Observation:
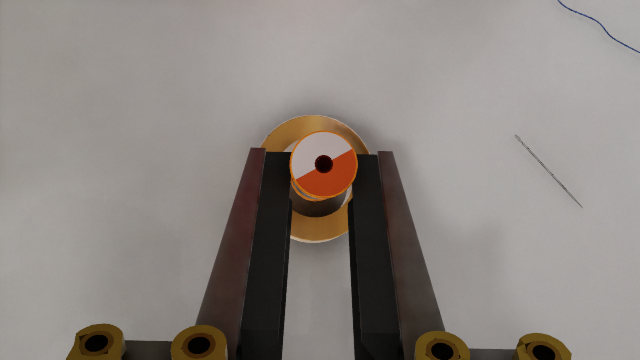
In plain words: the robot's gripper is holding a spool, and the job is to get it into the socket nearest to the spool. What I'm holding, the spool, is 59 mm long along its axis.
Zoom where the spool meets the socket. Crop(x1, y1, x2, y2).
crop(240, 100, 400, 260)
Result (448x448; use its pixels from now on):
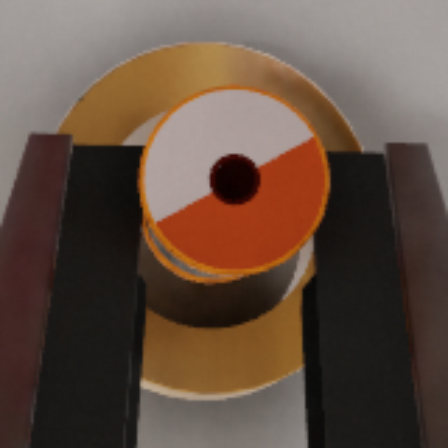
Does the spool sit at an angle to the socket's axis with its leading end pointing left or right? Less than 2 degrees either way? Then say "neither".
neither
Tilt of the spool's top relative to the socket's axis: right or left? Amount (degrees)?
left, 1 degree
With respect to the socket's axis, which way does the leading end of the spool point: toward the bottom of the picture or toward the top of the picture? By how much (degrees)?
up, 4 degrees
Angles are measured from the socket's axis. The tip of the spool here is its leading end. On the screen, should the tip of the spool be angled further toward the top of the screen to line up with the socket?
No
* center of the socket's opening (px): (207, 215)
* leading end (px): (211, 212)
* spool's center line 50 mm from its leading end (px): (230, 185)
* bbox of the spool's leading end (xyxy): [140, 142, 281, 283]
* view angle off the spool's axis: 4 degrees
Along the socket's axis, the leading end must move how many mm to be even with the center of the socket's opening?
Unclear when looking along the axis: roughly 0 to 12 mm. A look from the side would settle it.
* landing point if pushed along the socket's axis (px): (209, 216)
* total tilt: 4 degrees
